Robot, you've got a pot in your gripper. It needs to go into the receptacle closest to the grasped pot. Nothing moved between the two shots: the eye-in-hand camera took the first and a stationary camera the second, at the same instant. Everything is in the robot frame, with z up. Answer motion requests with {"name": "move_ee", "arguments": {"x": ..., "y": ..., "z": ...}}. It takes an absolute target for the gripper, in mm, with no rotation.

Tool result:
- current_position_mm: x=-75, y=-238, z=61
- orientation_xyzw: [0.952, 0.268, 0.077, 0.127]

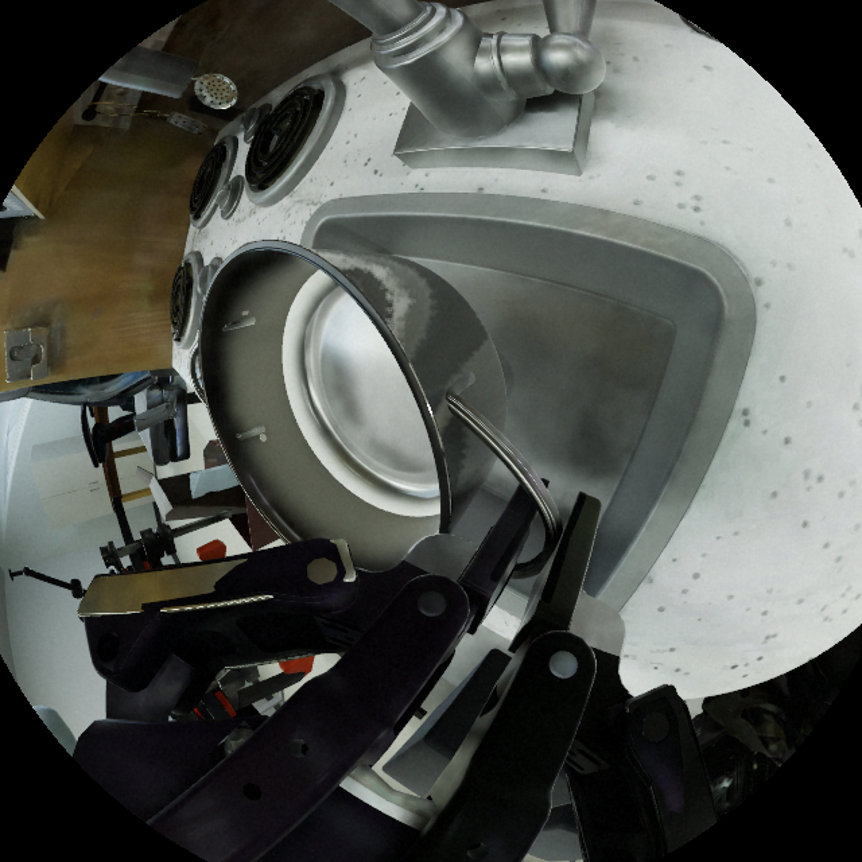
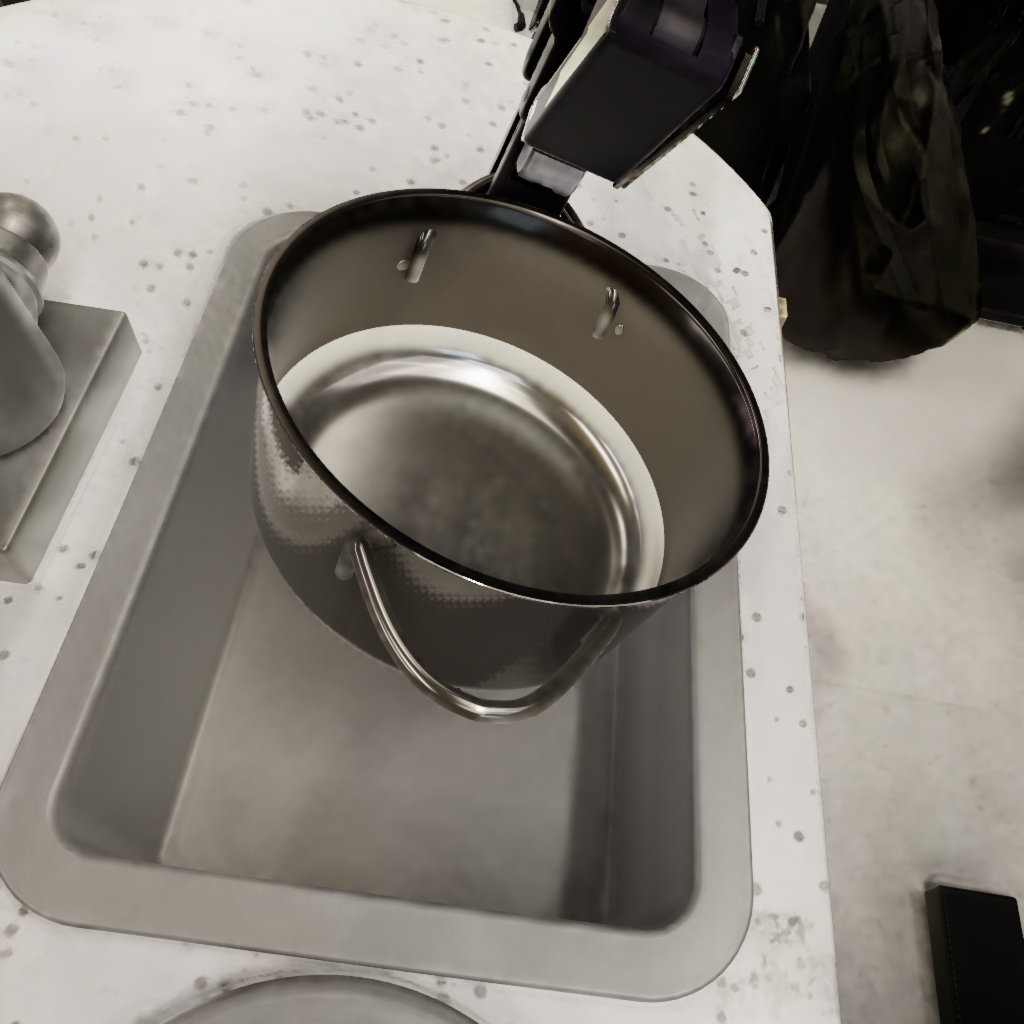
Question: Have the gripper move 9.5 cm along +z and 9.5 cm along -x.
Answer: {"name": "move_ee", "arguments": {"x": -170, "y": -238, "z": 156}}
